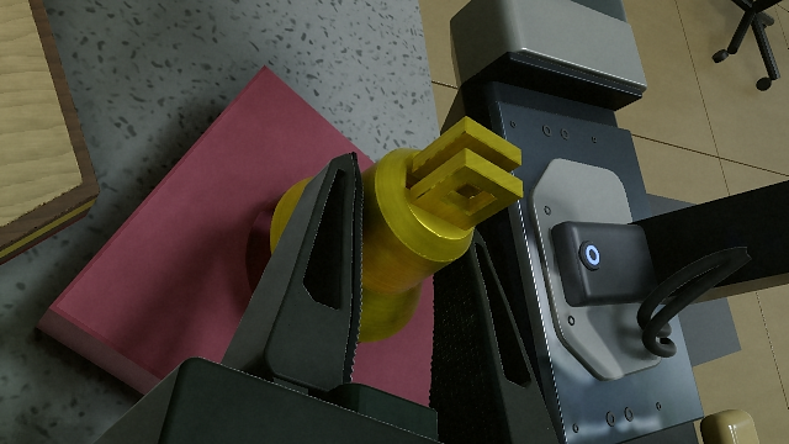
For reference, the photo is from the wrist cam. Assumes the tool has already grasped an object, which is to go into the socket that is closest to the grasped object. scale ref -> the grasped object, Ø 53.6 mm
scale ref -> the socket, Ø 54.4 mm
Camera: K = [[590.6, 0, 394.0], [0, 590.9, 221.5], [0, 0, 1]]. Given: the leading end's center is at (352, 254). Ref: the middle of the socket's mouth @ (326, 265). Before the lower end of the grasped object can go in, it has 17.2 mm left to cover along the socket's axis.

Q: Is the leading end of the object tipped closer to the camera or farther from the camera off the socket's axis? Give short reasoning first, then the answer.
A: If it were straight, the object would be seen about 34° from end-on
It's seen about 41° from end-on
Its tail end leans 41 - 34 = 7° farther from the camera, so its leading end points closer to the camera
Answer: closer
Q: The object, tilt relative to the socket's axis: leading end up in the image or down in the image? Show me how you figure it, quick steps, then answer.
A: Leading end at (352, 254)
50 mm back along its center line: (464, 177)
If it were straight, that would be at (461, 203)
The difference has a component of 22.8 px up in the image
At about 4.21 px/mm, that's 22.8 / 4.21 = 5.4 mm
Its tail end leans asin(5.4 / 50) = 6° that way, so its leading end points down in the image
Answer: down
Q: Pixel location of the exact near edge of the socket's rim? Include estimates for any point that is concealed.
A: (254, 298)
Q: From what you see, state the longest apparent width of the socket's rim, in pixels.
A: 169
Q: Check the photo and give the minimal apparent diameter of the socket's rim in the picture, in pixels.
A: 145
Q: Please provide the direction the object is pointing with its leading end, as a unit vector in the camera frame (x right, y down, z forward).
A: [-0.59, 0.41, 0.70]
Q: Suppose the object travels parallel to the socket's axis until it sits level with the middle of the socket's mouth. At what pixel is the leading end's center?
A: (324, 267)
